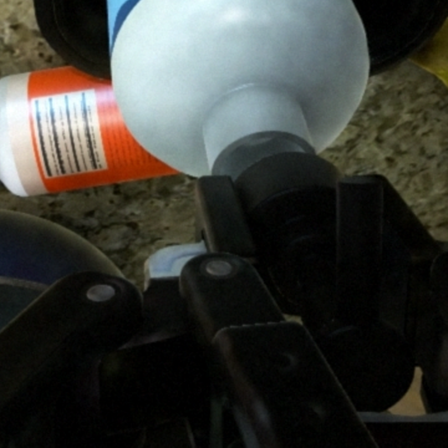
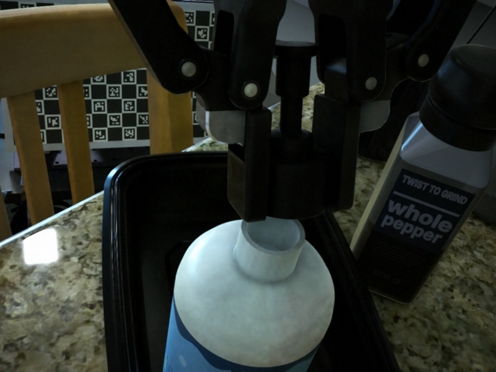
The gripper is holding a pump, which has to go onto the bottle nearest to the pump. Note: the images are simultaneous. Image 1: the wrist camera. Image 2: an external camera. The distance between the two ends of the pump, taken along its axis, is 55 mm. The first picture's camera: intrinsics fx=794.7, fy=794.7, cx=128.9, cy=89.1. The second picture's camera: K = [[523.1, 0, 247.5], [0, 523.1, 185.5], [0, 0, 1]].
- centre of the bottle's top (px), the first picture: [264, 171]
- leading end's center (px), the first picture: [289, 211]
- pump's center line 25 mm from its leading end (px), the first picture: [315, 270]
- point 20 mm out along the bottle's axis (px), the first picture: [282, 239]
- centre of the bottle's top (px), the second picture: [273, 229]
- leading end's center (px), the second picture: [287, 203]
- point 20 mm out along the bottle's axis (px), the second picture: [285, 190]
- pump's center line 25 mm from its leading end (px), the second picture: [290, 135]
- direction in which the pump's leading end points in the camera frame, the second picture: [-0.01, 0.93, 0.37]
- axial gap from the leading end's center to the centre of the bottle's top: 13 mm
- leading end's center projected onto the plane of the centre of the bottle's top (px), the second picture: [280, 228]
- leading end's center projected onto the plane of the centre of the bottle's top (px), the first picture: [276, 169]

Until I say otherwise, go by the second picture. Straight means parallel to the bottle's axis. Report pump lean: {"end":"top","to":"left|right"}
{"end":"top","to":"left"}

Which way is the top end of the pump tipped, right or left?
It's tipped left.

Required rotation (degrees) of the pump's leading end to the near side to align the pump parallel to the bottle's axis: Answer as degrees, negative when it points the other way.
-18

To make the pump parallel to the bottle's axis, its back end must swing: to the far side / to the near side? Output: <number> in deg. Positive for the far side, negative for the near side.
-18

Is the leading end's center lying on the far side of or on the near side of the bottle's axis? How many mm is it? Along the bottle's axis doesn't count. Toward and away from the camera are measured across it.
2 mm to the far side

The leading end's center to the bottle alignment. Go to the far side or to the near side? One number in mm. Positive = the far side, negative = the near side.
-2
